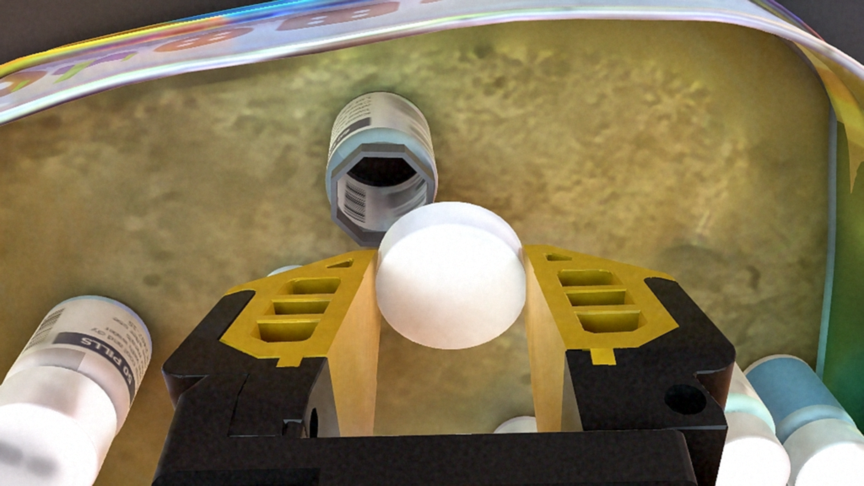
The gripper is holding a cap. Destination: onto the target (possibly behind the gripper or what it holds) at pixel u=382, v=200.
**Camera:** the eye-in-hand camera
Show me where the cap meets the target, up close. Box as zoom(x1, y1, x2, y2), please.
zoom(260, 60, 620, 420)
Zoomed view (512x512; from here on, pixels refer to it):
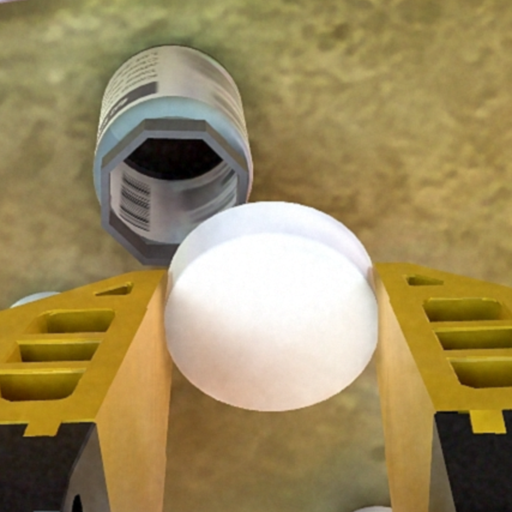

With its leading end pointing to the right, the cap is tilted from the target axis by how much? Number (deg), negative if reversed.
5

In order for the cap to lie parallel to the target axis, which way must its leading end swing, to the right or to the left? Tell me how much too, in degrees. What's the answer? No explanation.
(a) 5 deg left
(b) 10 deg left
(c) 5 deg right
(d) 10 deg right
a

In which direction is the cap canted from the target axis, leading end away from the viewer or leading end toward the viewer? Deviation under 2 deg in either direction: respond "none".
toward

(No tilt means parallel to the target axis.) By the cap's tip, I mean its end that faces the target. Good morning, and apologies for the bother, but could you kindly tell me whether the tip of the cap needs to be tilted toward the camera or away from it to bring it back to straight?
Away

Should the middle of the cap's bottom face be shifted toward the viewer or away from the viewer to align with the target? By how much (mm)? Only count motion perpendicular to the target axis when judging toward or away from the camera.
toward, 4.8 mm

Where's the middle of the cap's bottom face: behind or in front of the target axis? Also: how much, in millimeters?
behind, 4.8 mm
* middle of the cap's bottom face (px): (271, 289)
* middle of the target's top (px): (174, 200)
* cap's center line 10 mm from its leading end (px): (271, 327)
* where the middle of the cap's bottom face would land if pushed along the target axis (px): (258, 216)
